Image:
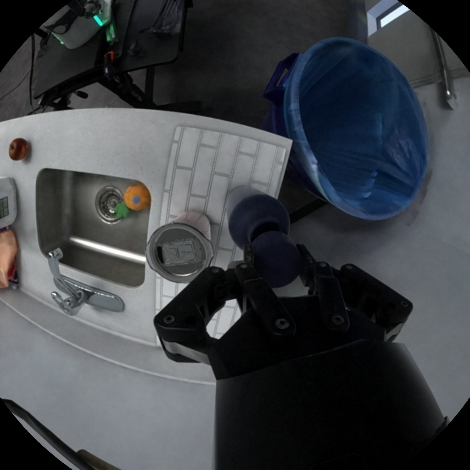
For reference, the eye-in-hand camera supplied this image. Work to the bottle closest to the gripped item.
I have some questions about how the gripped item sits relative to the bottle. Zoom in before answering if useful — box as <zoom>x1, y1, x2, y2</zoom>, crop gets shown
<zoom>210, 180, 320, 290</zoom>
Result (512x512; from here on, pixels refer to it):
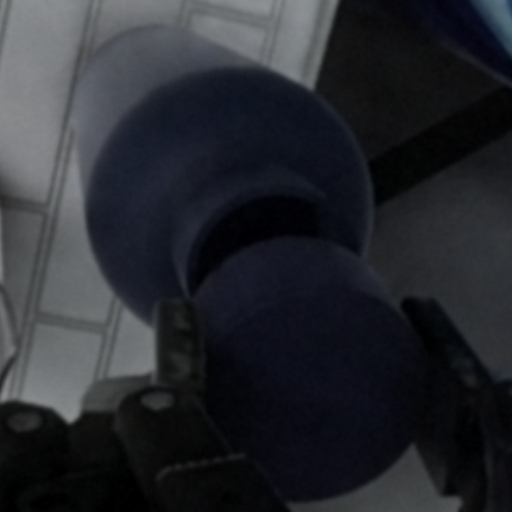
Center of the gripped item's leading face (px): x=289, y=337
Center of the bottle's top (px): x=275, y=273
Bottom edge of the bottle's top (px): x=269, y=356
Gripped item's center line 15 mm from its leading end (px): x=301, y=371
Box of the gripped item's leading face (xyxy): [181, 234, 393, 430]
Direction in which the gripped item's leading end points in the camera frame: [0.02, -0.33, 0.94]
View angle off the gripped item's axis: 26°
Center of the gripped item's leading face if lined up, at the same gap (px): x=285, y=288
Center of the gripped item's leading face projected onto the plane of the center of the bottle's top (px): x=278, y=320
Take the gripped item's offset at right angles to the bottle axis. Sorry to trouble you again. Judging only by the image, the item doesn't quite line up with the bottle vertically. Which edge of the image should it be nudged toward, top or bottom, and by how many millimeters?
Top, 10.2 mm
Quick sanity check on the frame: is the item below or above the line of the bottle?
Below
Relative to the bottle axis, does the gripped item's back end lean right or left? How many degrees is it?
5° left
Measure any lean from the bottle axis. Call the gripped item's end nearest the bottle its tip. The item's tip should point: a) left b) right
a
